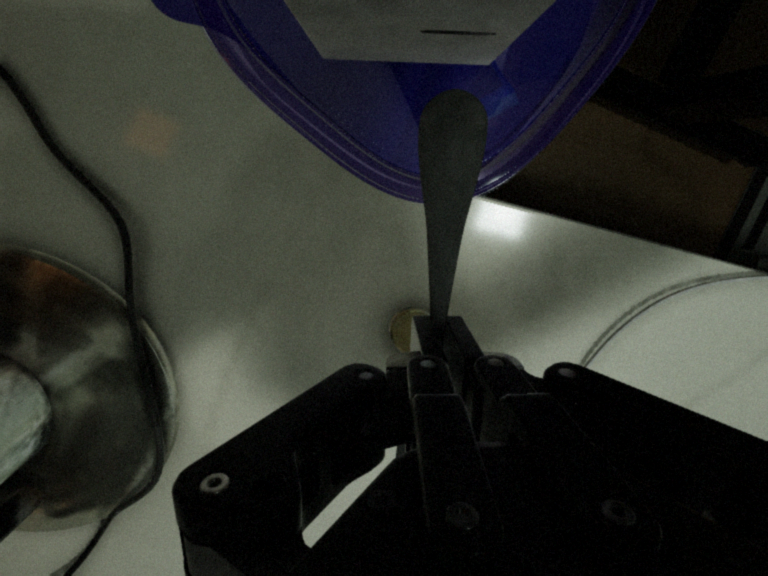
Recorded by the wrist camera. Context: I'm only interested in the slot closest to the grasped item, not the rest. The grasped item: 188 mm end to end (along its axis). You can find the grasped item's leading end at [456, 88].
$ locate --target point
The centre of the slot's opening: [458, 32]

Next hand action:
Tilt the grasped item's back end 4 deg nearer to the camera, pivoting on its leading end. Move the grasped item 0.8 mm to the left and 5.4 mm further from the camera. Then push it straight in.
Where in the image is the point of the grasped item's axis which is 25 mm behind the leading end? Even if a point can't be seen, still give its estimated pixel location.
[449, 171]
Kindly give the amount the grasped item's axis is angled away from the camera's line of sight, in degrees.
86
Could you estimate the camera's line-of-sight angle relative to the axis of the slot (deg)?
76
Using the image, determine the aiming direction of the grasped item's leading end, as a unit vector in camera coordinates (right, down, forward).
[0.03, -0.93, -0.36]
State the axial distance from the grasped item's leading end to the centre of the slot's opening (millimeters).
16.9
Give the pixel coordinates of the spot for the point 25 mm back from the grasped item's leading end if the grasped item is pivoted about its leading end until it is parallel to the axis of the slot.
[449, 171]
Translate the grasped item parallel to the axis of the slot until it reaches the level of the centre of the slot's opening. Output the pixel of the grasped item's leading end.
[461, 27]
